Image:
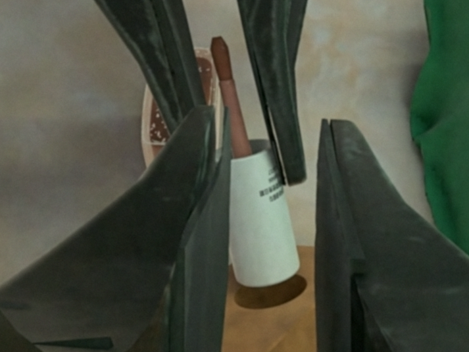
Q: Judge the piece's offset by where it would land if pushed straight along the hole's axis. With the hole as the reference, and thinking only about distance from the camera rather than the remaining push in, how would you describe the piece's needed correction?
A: Closer to the camera
